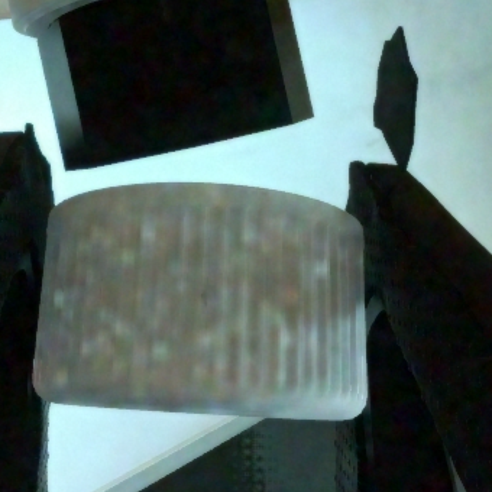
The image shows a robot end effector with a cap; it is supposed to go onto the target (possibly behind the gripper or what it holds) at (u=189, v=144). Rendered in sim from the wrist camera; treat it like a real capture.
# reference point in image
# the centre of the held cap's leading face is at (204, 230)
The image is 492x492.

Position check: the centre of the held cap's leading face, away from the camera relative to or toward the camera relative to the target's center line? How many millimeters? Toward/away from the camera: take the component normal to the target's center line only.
Hard to tell from this view: probably between 20 mm toward and 3 mm away. A closer look or another angle would help.
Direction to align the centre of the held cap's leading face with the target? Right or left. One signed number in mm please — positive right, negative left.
0
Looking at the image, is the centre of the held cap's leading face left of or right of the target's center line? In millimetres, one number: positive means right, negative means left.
0
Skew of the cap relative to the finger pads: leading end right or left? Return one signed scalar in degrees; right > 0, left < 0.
2
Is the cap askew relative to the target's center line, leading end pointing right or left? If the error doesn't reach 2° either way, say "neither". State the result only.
Right
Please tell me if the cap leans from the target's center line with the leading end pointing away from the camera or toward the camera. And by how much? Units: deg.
Away, 24°
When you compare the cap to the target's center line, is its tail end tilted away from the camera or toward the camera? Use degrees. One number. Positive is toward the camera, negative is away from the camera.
24
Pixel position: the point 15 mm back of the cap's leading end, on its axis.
(197, 392)
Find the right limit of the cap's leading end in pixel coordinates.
(361, 235)
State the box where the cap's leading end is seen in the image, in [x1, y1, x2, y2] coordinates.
[48, 181, 362, 263]
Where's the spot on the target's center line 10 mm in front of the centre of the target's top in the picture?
(210, 242)
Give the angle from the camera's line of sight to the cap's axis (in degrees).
75°
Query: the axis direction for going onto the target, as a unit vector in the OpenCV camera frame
[-0.21, -0.98, 0.01]
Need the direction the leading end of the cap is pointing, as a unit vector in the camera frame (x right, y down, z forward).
[0.05, -0.92, 0.40]
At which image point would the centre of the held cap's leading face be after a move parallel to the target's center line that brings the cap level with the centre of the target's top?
(185, 145)
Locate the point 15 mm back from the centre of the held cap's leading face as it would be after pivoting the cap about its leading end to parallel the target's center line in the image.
(236, 378)
